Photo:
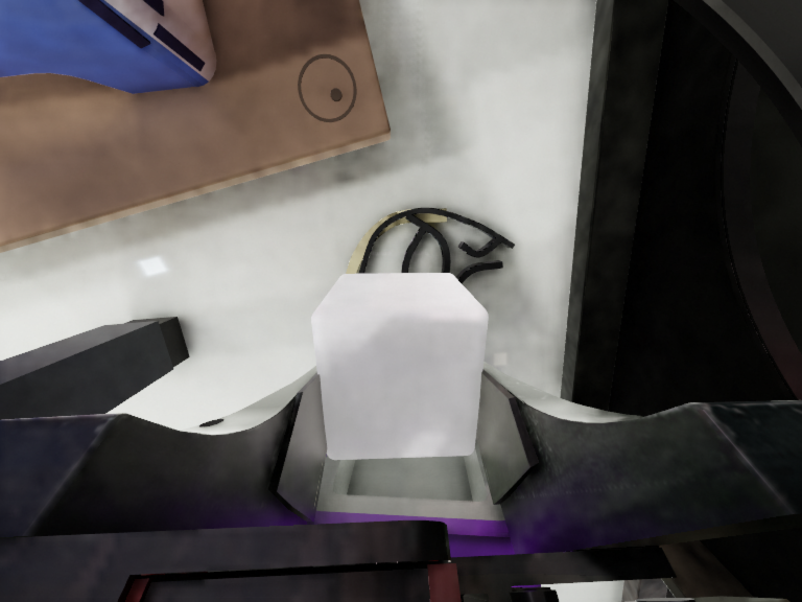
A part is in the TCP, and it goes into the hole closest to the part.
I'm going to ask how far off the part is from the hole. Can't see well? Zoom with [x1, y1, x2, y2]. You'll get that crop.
[200, 170, 590, 560]
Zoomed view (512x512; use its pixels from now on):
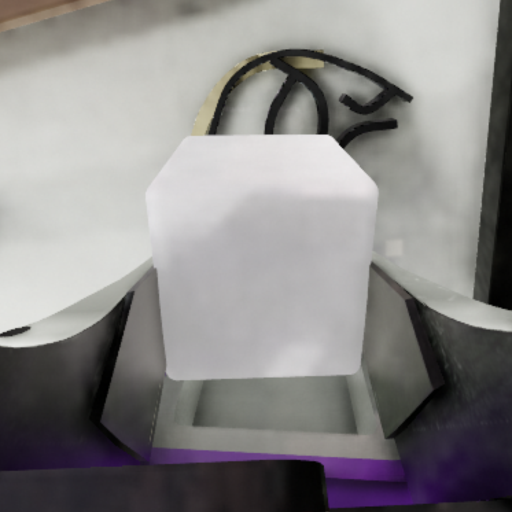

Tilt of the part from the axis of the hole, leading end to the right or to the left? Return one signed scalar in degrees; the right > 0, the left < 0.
0

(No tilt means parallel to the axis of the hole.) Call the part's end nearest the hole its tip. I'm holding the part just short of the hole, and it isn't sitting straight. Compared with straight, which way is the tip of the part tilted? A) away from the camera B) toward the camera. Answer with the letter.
A

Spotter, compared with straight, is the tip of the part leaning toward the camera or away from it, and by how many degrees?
Away from the camera, 3°

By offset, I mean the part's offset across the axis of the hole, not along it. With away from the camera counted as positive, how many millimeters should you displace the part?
-5.7 mm

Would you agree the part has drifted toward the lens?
No

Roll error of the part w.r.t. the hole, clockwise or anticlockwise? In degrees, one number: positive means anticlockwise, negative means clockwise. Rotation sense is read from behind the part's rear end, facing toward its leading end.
5

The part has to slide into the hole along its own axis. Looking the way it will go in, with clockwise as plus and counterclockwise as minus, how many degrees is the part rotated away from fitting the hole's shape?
-5°
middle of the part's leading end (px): (261, 316)
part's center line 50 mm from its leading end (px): (260, 211)
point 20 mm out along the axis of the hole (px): (275, 313)
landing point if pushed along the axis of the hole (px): (261, 343)
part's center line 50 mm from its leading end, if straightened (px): (261, 208)
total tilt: 3 degrees
